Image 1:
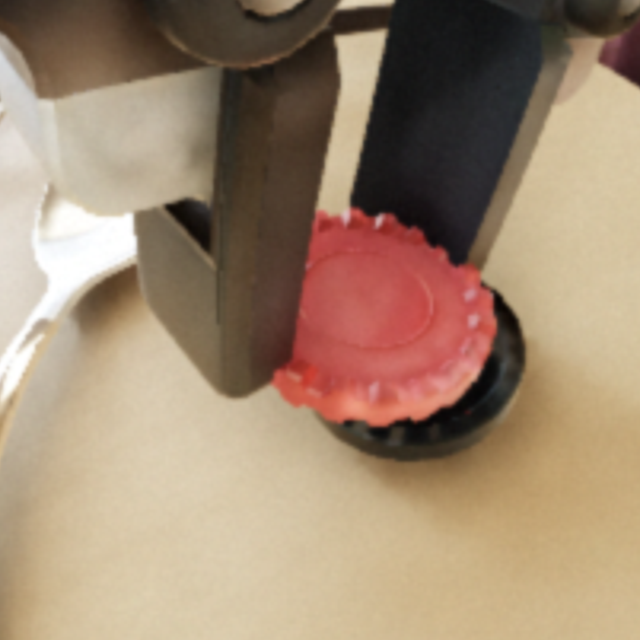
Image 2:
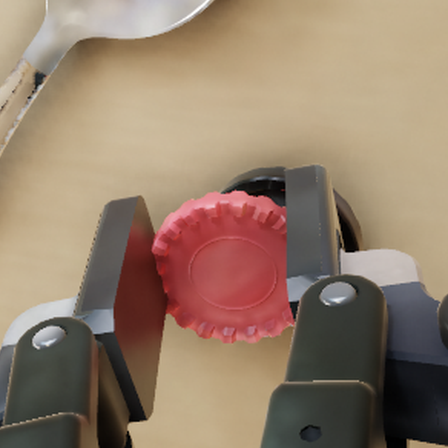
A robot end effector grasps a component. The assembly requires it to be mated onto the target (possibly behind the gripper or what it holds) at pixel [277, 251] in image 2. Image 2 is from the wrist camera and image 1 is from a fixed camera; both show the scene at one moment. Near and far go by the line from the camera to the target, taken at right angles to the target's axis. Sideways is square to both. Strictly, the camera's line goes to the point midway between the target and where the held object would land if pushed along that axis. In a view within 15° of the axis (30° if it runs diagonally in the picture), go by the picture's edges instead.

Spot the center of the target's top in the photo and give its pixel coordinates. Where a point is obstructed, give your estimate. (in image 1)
(410, 339)
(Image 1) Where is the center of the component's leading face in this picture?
(360, 319)
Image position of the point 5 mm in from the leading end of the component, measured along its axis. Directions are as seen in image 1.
(367, 290)
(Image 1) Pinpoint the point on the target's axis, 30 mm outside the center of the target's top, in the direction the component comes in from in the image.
(410, 154)
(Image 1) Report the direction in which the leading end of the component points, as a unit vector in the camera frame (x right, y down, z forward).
[-0.22, 0.58, 0.79]
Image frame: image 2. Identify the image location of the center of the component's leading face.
(234, 261)
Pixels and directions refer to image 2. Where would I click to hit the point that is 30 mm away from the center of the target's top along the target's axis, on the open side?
(234, 340)
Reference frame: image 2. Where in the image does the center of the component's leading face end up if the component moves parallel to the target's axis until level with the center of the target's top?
(244, 242)
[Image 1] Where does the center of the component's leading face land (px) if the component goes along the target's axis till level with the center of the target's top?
(364, 354)
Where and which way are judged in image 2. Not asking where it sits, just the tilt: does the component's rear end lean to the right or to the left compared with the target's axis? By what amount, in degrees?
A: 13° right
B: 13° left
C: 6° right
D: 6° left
A
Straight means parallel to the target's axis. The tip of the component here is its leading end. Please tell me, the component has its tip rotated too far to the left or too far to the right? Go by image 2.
Too far to the left.
